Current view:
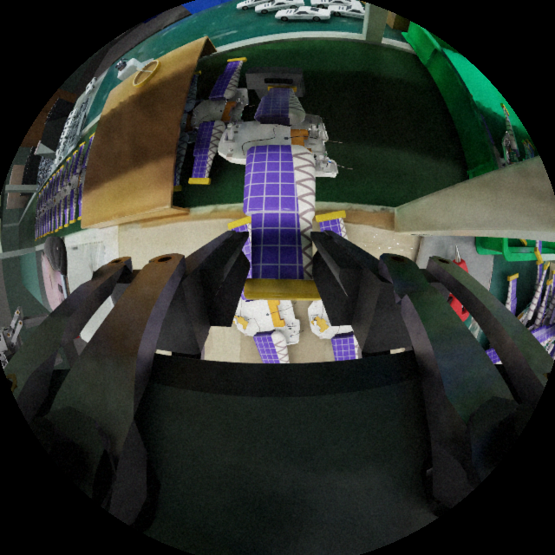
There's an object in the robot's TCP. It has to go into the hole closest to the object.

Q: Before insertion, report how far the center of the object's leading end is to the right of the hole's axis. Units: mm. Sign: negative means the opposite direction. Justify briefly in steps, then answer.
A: Leading end at [282, 87], hole at [278, 80]
Gap along the axis ≈ 12.2 mm
Pushed straight in, it lands at [282, 84]
Its miss has a component of 4.6 px right
Scale that way ≈ 0.69 px/mm
Offset = 4.6 / 0.69 = 6.7 mm
Final answer: 6.7
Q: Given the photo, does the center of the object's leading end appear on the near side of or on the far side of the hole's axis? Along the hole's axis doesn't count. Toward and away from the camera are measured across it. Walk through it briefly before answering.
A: Leading end at [282, 87], hole at [278, 80]
Gap along the axis ≈ 12.2 mm
Pushed straight in, it lands at [282, 84]
Its miss has a component of 2.7 px to the far side
Scale that way ≈ 0.54 px/mm
Offset = 2.7 / 0.54 = 5.0 mm
Final answer: Far side
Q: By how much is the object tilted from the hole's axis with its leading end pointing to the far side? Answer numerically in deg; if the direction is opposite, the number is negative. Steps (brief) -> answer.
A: Leading end at [282, 87]
50 mm back along its center line: [282, 97]
If it were straight, that would be at [279, 101]
The difference has a component of 4.4 px to the near side
At about 0.62 px/mm, that's 4.4 / 0.62 = 7.1 mm
Its rear end leans asin(7.1 / 50) = 8° that way, so its leading end points to the far side
Final answer: 8
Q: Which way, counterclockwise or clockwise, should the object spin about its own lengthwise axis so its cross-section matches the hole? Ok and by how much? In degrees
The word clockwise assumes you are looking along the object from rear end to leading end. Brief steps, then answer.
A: Across its leading end, its midline runs from [267, 86] to [296, 88]
Matched to the hole, that would run from [267, 87] to [296, 87]
So it's rolled about 2° clockwise
Final answer: 2° counterclockwise
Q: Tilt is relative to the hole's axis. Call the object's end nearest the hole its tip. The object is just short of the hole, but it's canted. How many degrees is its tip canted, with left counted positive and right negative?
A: +3°
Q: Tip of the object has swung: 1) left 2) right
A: 1
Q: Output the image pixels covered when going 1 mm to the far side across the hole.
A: 0.5
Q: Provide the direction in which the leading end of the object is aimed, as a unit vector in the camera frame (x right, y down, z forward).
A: [0.01, -0.95, 0.31]
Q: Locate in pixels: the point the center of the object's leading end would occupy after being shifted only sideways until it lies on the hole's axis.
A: [277, 83]
